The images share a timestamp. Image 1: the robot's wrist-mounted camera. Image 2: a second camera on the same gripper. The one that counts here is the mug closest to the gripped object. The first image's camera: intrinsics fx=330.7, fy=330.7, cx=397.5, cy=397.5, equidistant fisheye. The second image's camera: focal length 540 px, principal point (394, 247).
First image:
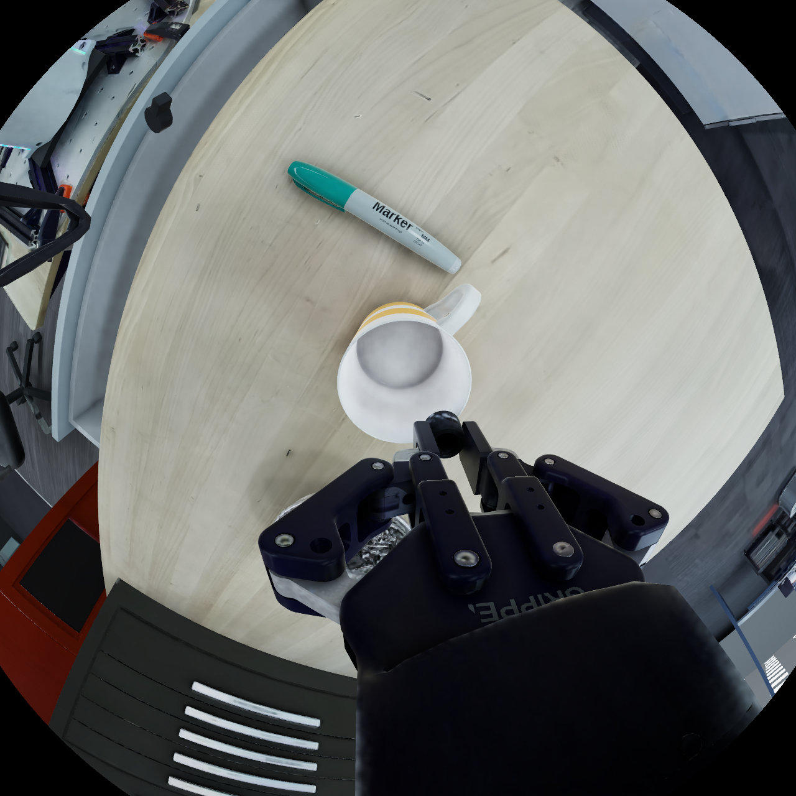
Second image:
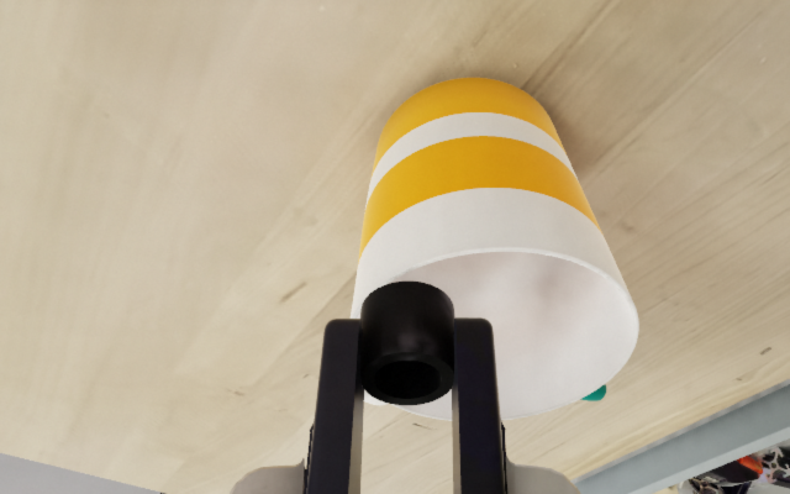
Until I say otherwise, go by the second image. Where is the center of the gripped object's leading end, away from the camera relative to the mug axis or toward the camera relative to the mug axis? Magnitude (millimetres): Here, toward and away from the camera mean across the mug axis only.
Toward, 23.4 mm

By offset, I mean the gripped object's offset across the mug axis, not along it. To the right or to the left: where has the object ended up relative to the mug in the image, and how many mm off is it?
To the left, 18.3 mm

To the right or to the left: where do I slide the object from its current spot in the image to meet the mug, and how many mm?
To the right, 18.3 mm

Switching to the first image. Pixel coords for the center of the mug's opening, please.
(405, 385)

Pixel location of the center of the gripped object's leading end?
(441, 426)

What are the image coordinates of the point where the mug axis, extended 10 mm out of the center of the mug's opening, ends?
(405, 393)

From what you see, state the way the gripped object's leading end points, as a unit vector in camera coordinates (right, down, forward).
[-0.03, -0.44, 0.90]

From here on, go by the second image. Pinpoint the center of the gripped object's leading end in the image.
(407, 313)

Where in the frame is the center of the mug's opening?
(489, 350)

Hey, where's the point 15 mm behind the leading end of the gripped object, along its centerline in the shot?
(407, 371)

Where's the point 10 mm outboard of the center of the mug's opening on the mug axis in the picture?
(493, 384)

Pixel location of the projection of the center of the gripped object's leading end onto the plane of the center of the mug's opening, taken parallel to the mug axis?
(407, 293)

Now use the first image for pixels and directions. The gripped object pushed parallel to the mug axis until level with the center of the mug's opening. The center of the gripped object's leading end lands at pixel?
(440, 421)

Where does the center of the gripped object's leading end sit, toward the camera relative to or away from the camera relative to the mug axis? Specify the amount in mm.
Away, 25.9 mm

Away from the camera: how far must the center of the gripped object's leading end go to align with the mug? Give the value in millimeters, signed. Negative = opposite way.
-25.9

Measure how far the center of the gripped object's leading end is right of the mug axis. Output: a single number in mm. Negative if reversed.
14.6
